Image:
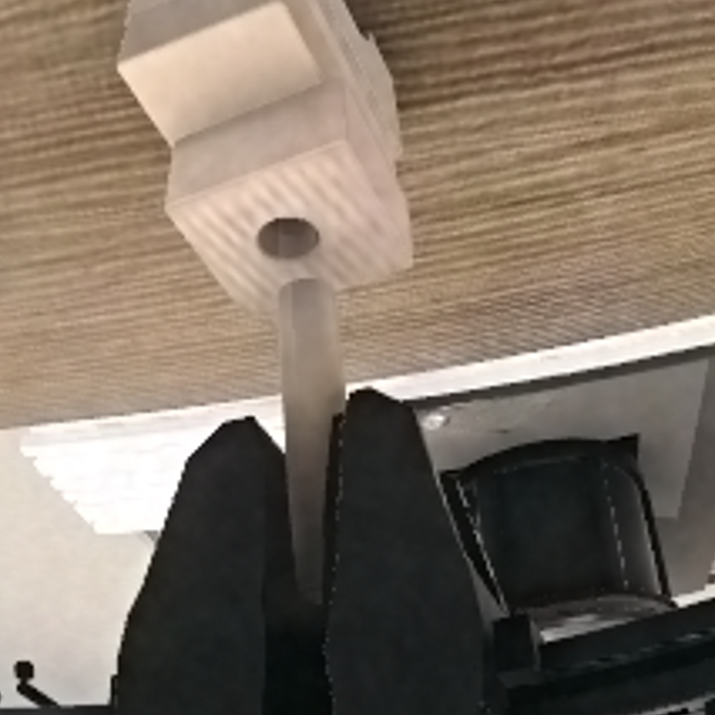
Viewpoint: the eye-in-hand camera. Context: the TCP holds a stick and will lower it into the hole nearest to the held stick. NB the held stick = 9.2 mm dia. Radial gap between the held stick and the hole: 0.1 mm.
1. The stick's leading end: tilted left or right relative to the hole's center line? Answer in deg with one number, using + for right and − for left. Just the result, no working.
-3

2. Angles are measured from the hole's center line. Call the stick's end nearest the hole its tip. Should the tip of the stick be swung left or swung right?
It should be swung right.

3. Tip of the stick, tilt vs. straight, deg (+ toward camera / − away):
7°

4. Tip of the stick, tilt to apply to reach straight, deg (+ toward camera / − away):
-7°

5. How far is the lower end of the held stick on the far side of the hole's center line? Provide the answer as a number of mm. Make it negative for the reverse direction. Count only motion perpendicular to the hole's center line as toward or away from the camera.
5.5
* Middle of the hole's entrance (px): (288, 241)
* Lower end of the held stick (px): (305, 294)
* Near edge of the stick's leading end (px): (306, 277)
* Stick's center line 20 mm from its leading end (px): (315, 408)
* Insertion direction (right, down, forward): [-0.03, -0.66, 0.75]
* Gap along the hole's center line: 6.2 mm
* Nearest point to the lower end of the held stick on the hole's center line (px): (288, 270)
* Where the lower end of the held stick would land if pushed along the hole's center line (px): (305, 265)
